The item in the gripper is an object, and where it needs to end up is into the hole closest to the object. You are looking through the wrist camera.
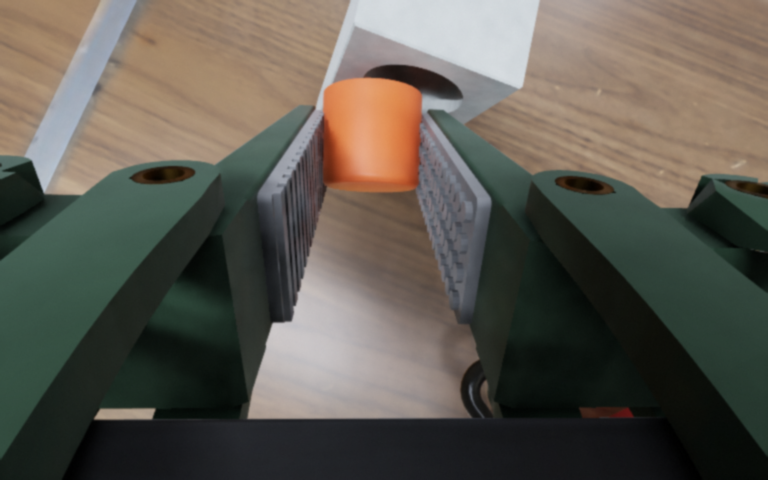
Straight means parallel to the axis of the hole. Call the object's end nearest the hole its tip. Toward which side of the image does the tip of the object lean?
Left
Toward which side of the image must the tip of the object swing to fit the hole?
Right
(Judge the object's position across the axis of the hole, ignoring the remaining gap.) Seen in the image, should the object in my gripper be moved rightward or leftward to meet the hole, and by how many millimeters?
Rightward, 10.4 mm
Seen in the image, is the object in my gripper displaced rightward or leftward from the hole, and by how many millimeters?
Leftward, 10.4 mm
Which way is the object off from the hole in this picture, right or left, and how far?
Left, 10.4 mm
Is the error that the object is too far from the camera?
Yes
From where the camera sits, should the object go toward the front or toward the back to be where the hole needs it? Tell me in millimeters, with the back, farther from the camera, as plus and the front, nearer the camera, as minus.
-1.9 mm
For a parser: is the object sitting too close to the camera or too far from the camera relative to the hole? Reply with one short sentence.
It is too far from the camera.
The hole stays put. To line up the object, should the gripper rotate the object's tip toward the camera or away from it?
Rotate the tip 5° away from the camera.
